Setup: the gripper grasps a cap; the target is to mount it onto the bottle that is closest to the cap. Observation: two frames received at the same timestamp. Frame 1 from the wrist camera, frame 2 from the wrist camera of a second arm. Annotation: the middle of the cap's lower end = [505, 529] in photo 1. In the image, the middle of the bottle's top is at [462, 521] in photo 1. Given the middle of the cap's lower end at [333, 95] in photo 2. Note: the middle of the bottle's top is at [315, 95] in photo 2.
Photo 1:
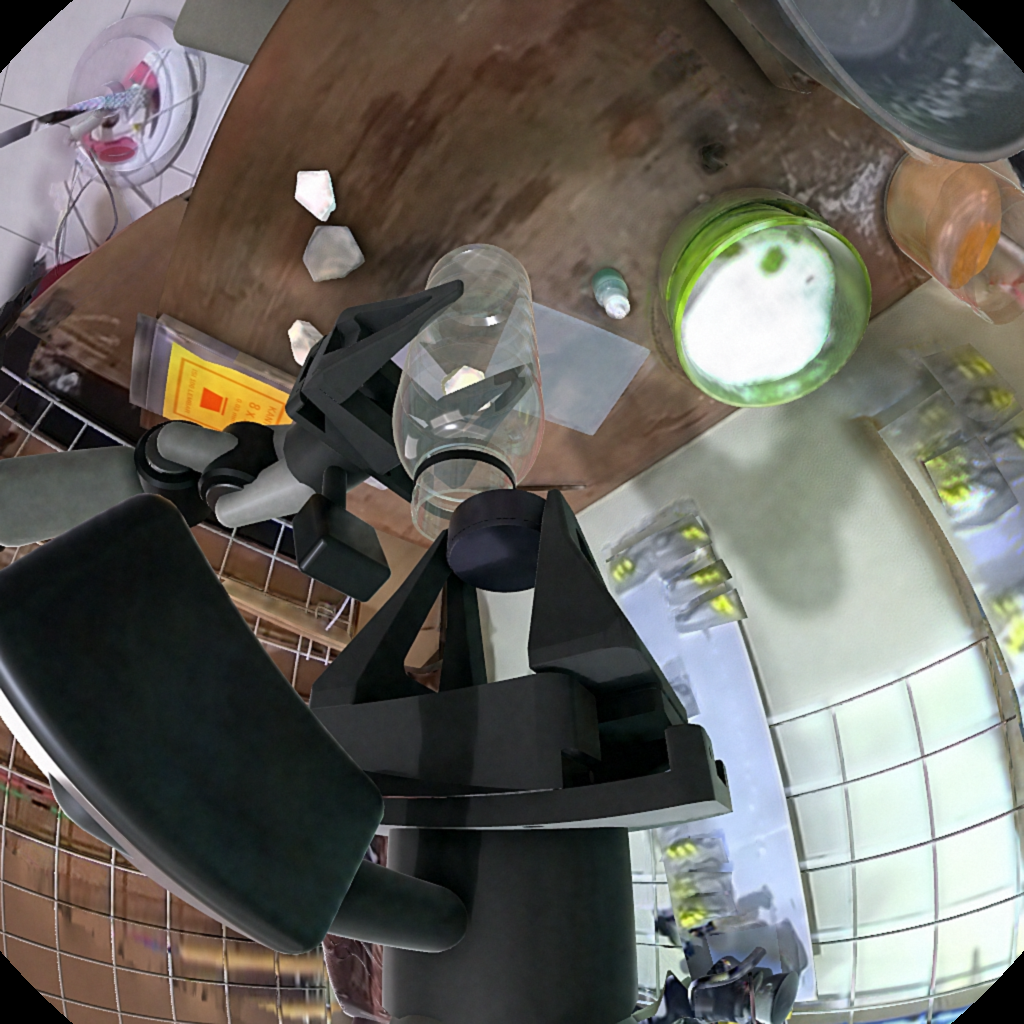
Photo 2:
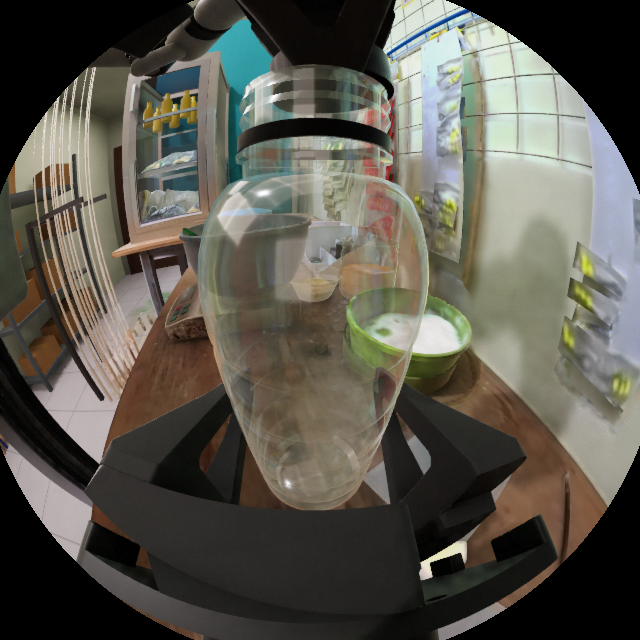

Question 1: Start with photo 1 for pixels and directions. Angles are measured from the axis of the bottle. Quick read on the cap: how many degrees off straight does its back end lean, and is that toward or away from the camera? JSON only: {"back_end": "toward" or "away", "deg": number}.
{"back_end": "toward", "deg": 7}

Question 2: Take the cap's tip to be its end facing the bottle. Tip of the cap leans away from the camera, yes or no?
Yes

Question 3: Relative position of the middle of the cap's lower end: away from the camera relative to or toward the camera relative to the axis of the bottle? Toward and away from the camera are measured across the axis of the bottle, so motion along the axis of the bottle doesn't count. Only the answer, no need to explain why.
Toward

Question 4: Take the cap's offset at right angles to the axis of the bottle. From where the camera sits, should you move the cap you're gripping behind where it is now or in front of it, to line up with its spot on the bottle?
Behind

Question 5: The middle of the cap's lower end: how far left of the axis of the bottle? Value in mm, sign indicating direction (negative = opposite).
-15.1

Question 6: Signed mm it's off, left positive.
-15.1 mm
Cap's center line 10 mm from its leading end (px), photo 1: [505, 552]
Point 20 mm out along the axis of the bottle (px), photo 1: [459, 570]
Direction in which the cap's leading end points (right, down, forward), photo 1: [-0.02, -0.73, 0.68]
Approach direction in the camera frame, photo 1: [-0.01, -0.81, 0.59]
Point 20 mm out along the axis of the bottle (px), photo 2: [316, 40]
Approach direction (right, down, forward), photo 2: [-0.01, 0.85, 0.52]
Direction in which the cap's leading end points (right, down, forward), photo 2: [0.09, 0.88, 0.46]
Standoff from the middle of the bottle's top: 6.2 mm
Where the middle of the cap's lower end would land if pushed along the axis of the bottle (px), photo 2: [332, 111]
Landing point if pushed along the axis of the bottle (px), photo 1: [505, 514]
